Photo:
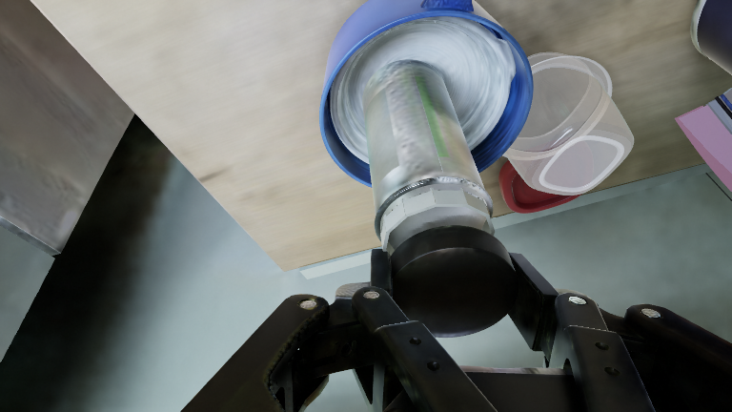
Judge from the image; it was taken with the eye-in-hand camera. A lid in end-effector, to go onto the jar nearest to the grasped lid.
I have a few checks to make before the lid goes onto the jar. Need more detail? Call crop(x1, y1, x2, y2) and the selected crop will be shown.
crop(310, 150, 550, 390)
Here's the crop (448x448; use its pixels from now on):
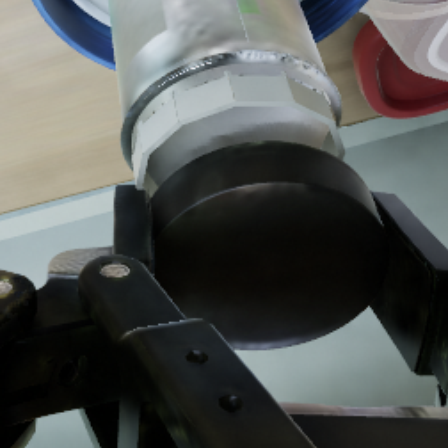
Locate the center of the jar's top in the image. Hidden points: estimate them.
x=239, y=170
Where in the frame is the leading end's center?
x=256, y=232
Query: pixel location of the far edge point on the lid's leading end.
x=274, y=305
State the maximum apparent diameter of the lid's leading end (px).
236 px
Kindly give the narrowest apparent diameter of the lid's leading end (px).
166 px
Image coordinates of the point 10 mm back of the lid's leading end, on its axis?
x=264, y=267
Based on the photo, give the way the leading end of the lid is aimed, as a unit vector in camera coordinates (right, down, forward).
[0.01, -0.58, 0.82]
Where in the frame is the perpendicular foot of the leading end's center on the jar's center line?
x=247, y=201
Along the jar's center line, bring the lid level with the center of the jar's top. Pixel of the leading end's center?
x=248, y=201
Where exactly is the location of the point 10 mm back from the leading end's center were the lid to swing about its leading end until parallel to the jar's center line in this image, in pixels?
x=266, y=273
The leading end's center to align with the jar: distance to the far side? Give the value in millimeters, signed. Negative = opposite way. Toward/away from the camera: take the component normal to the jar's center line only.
-12.3
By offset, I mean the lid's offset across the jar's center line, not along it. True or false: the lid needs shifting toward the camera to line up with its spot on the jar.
True
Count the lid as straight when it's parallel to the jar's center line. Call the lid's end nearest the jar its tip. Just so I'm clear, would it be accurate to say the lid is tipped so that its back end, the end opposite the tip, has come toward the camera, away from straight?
Yes
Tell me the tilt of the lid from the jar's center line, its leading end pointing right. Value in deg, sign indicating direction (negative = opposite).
1
